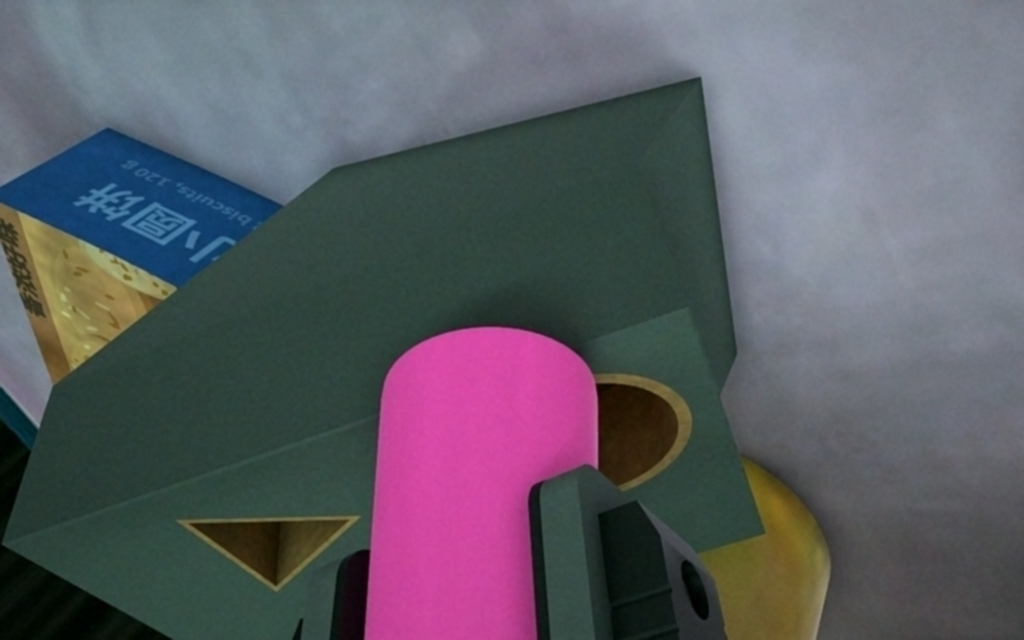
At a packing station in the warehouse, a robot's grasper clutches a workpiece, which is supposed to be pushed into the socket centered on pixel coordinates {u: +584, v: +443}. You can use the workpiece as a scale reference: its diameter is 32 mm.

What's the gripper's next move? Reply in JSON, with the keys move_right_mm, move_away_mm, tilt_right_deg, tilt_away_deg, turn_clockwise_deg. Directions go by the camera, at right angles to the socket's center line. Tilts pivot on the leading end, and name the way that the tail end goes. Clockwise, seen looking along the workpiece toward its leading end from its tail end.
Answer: {"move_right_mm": 13.8, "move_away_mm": 24.5, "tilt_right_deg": 6, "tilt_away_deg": 0, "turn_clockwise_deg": 0}
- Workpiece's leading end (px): (489, 397)
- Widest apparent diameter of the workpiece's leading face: 213 px
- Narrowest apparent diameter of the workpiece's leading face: 130 px
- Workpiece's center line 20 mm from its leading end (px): (489, 516)
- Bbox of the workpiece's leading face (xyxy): [383, 326, 595, 457]
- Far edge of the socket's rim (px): (590, 494)
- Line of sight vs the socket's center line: 56°
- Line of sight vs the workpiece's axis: 52°
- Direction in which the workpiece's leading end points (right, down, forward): [-0.02, -0.73, 0.68]
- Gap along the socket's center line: 6 mm
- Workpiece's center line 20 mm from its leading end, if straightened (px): (504, 514)
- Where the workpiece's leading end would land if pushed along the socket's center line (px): (485, 369)
